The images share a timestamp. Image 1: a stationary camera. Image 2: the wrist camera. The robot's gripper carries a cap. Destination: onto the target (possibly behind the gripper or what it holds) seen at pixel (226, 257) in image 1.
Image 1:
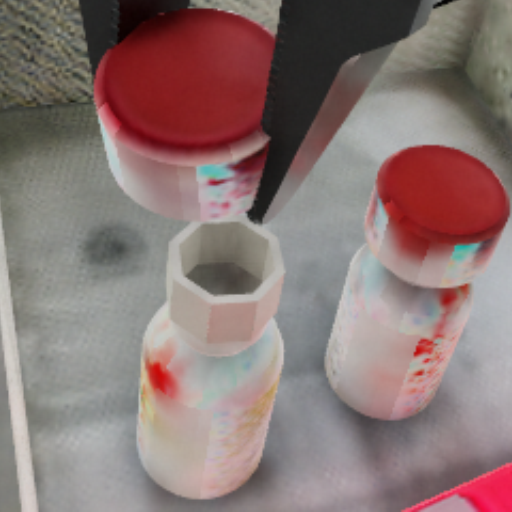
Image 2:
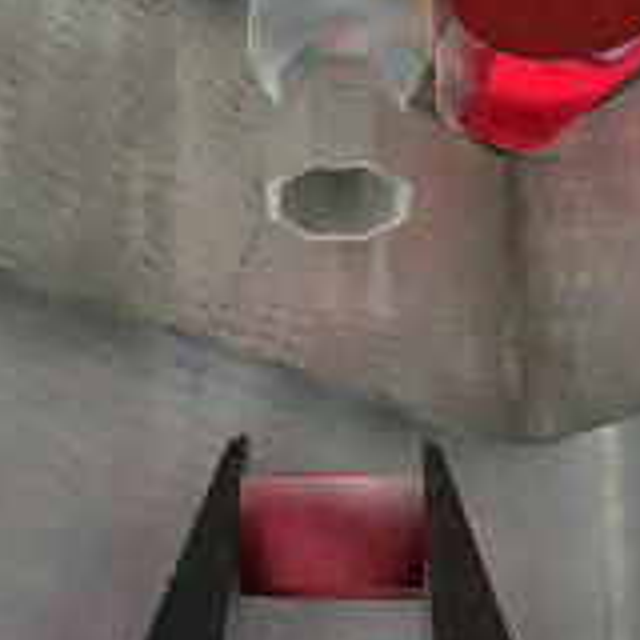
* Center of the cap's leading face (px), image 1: (202, 143)
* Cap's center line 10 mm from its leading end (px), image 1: (197, 91)
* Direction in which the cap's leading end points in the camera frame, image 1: [-0.03, 0.60, 0.80]
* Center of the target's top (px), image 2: (337, 202)
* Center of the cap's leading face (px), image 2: (333, 480)
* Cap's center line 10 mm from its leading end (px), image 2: (332, 569)
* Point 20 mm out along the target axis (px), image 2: (334, 358)
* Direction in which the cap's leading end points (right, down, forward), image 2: [0.01, -0.98, 0.18]
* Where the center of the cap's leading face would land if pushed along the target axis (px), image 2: (337, 247)
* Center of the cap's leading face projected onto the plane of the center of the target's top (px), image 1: (185, 298)
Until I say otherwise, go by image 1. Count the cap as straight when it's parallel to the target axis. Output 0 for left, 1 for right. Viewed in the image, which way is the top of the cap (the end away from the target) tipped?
0
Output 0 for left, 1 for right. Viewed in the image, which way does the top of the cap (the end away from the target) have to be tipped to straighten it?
1
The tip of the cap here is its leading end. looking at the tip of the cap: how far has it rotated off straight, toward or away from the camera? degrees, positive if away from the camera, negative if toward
+11°
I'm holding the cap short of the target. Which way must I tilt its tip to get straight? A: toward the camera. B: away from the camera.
A
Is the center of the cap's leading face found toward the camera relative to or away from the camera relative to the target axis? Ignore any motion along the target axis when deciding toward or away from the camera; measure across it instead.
Toward
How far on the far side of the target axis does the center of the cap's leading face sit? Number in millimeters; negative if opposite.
-8.4
